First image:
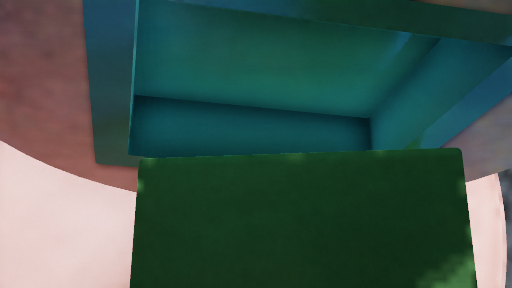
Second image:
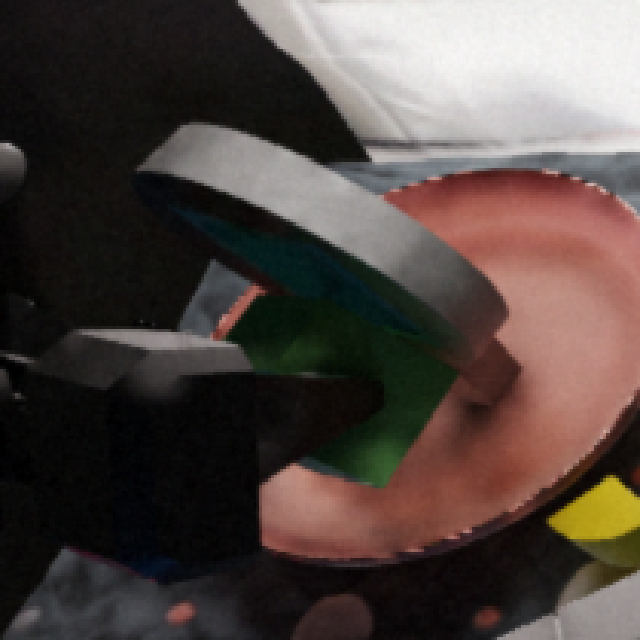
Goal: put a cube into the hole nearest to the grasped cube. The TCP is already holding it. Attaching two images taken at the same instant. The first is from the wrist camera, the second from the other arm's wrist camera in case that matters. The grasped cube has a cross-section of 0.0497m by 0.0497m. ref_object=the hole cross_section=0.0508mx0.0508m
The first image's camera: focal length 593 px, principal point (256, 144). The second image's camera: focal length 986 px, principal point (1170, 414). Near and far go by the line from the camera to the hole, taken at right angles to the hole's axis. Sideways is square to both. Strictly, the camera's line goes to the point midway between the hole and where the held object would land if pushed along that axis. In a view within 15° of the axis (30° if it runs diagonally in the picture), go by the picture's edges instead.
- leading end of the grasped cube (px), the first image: (302, 192)
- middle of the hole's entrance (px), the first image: (288, 111)
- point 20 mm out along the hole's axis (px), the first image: (291, 230)
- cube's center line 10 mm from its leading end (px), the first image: (304, 244)
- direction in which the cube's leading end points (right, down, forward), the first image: [0.00, -0.94, 0.33]
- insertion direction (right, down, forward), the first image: [0.00, -0.92, 0.39]
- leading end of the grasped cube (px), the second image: (362, 333)
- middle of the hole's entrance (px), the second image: (314, 281)
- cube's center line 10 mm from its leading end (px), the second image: (345, 355)
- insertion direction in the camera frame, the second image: [0.30, -0.84, 0.45]
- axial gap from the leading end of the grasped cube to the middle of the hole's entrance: 6.9 mm
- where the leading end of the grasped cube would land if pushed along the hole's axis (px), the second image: (374, 318)
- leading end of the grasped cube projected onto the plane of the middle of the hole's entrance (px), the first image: (301, 159)
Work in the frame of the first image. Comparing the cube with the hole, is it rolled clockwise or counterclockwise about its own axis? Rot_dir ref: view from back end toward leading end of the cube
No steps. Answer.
counterclockwise
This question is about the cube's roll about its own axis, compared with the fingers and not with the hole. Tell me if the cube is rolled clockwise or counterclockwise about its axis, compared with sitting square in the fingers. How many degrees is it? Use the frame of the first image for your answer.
9.9 degrees counterclockwise
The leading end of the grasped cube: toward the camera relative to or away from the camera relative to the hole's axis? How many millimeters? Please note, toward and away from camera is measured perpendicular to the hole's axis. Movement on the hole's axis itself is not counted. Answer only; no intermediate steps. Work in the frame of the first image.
21.6 mm away
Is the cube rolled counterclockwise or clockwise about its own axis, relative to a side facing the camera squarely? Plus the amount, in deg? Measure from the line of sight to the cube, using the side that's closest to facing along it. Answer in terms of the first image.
2.5 degrees counterclockwise
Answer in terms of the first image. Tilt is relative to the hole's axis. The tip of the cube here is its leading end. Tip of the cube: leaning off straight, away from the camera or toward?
Toward
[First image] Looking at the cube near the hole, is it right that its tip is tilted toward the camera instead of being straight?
Yes
